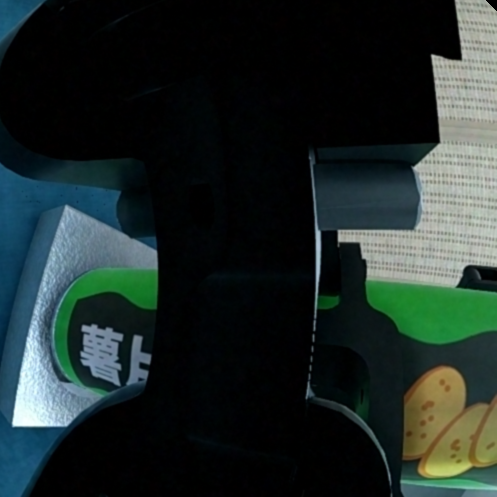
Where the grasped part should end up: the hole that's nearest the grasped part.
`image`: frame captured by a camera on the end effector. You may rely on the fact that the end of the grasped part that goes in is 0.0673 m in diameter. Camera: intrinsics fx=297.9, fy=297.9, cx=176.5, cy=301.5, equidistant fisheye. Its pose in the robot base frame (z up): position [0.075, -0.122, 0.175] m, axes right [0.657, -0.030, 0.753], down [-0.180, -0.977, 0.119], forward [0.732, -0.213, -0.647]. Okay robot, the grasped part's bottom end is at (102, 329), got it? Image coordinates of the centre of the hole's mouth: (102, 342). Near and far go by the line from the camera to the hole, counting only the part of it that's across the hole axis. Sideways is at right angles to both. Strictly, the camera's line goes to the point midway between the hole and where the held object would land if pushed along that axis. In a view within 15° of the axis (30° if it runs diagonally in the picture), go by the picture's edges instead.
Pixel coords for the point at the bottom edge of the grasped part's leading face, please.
(85, 388)
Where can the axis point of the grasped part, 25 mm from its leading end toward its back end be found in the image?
(135, 336)
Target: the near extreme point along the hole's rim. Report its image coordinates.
(53, 325)
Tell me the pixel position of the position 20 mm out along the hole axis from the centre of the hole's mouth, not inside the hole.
(123, 351)
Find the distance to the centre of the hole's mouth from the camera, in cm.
17.8 cm
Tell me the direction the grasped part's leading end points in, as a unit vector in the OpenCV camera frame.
[-0.82, -0.09, 0.57]
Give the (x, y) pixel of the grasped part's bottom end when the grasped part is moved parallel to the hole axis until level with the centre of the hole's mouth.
(93, 326)
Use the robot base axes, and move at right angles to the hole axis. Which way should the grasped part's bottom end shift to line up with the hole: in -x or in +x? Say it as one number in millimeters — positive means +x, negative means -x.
5
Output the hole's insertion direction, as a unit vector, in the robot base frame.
[0.00, 0.00, -1.00]
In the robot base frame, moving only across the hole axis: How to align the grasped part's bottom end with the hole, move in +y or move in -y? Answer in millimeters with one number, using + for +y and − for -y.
-12
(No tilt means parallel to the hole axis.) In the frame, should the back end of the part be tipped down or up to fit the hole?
down
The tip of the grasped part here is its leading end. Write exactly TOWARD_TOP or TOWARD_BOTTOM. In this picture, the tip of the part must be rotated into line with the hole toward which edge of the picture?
TOWARD_TOP
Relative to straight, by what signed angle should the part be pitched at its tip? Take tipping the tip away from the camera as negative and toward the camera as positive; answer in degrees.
-5°
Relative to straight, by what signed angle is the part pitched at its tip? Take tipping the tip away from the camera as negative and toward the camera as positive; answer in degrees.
+5°
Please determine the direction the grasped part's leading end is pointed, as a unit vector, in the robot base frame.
[-0.11, -0.01, -0.99]
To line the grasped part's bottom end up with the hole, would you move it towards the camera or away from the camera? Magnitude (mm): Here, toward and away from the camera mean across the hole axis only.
10 mm away
